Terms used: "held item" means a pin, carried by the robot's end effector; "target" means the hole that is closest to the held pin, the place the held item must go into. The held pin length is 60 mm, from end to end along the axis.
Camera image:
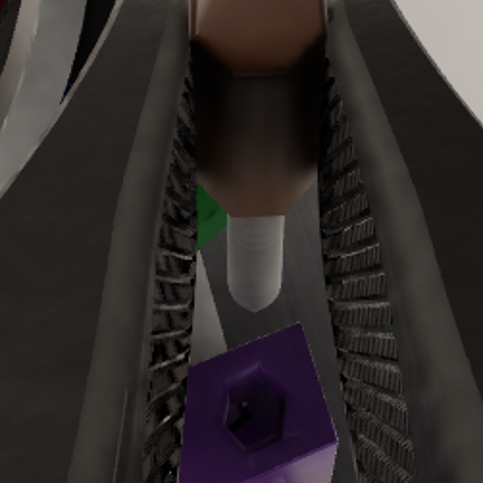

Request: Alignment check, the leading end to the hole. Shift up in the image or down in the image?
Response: down
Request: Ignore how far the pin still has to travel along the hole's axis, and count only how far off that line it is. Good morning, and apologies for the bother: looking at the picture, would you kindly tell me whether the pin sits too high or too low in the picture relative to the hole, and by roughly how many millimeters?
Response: Too high, by 2.8 mm
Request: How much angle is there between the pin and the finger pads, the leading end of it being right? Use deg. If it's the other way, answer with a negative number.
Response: -0.1
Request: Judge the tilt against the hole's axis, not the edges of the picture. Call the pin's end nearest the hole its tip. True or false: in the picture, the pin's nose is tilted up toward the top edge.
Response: False
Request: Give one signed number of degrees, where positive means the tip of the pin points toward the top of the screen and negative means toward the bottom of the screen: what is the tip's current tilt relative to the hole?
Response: -3.6
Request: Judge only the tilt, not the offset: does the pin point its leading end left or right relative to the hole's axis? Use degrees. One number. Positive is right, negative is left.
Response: 0.1
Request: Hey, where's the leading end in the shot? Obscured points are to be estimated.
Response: (254, 302)
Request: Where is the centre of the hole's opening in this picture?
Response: (250, 408)
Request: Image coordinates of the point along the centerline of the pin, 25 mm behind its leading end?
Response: (255, 199)
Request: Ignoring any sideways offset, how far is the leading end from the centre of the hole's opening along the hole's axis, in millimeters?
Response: Unclear when looking along the axis: about 13 to 33 mm. A side view would settle it.
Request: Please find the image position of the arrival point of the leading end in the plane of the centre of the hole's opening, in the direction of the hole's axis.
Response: (252, 381)
